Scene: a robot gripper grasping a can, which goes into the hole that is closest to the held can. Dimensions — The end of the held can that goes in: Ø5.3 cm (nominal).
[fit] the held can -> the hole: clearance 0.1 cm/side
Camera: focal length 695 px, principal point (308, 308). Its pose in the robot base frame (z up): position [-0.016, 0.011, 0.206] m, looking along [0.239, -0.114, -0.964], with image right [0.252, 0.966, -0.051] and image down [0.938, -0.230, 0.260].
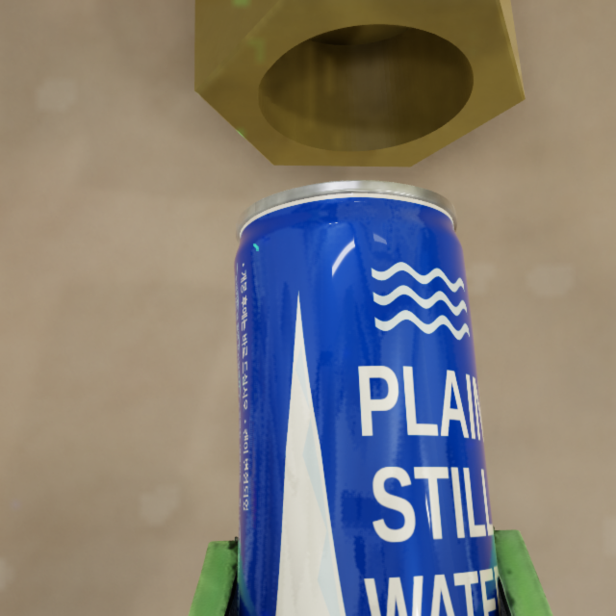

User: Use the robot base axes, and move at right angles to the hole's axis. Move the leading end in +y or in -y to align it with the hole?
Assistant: +y
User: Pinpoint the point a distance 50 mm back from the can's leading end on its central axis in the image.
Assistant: (357, 441)
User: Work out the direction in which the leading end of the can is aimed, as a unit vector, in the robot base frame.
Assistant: [-0.83, 0.15, -0.53]
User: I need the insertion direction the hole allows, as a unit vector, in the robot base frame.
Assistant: [-0.84, 0.15, -0.52]
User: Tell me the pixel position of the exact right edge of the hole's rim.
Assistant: (473, 87)
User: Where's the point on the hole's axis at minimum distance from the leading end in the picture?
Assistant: (374, 231)
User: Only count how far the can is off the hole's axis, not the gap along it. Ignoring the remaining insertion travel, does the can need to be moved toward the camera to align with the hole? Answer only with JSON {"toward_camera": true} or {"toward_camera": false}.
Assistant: {"toward_camera": false}
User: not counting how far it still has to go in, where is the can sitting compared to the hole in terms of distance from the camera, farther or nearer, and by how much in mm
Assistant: nearer, 4 mm
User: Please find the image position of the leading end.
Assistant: (345, 227)
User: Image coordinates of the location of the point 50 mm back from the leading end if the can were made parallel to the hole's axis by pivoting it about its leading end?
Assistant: (358, 441)
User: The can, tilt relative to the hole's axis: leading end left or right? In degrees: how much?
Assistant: right, 0.4°
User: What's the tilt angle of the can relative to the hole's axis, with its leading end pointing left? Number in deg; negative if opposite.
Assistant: -0.4
